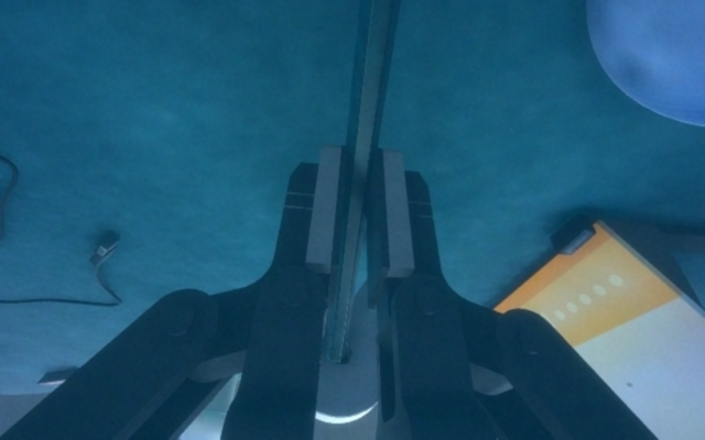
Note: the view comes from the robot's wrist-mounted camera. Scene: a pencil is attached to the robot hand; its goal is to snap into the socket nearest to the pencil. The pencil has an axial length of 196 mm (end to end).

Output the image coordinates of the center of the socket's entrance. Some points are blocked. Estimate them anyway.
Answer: x=341, y=352
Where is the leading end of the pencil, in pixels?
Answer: x=335, y=355
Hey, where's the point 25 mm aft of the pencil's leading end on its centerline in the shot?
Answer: x=339, y=323
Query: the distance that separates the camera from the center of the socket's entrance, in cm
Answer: 17.3 cm
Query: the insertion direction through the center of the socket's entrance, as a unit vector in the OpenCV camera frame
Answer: [-0.09, 0.57, 0.81]
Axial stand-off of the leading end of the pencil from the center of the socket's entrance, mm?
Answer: Unclear from nearly end-on: about 0 to 18 mm. A look from the side would help.
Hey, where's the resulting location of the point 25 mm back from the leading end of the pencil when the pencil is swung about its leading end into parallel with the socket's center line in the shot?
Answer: x=338, y=338
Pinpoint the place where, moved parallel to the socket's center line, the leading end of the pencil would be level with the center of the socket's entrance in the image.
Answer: x=335, y=356
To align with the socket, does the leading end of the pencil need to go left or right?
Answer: right
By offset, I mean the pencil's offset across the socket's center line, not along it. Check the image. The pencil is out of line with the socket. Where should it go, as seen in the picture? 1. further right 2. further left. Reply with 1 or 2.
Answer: 1
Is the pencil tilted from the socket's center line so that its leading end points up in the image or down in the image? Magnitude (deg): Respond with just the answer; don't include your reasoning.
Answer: 15° down
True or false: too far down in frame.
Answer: True
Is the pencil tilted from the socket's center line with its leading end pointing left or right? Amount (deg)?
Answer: 0°
